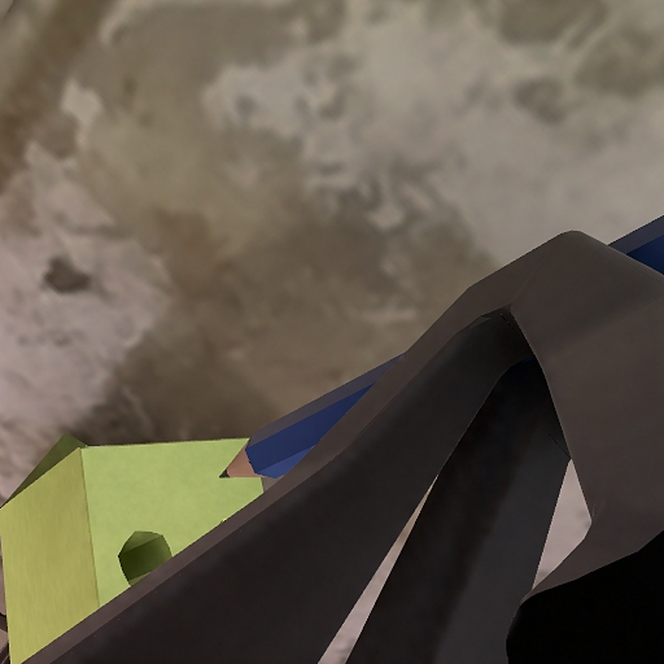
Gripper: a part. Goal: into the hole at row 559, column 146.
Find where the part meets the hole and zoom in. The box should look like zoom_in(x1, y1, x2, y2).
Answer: zoom_in(30, 260, 430, 660)
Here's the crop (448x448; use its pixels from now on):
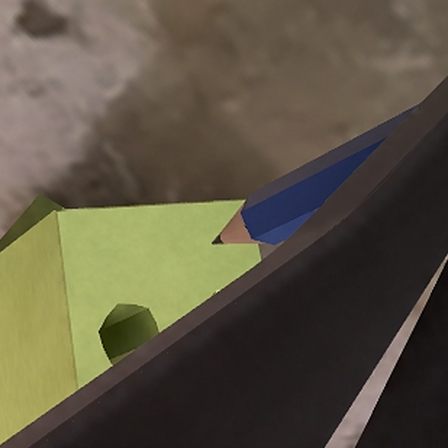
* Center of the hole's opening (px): (130, 335)
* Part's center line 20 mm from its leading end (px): (308, 196)
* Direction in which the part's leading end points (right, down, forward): [-0.68, 0.41, 0.60]
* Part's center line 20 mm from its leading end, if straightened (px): (297, 199)
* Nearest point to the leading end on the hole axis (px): (236, 290)
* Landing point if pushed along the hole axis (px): (111, 296)

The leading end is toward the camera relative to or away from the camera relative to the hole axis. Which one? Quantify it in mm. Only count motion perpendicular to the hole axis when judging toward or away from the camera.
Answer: Toward, 0.4 mm

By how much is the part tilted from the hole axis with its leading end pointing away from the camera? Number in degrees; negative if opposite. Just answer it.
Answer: -6

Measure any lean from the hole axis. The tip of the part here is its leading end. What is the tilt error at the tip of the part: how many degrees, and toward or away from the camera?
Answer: 6° toward the camera
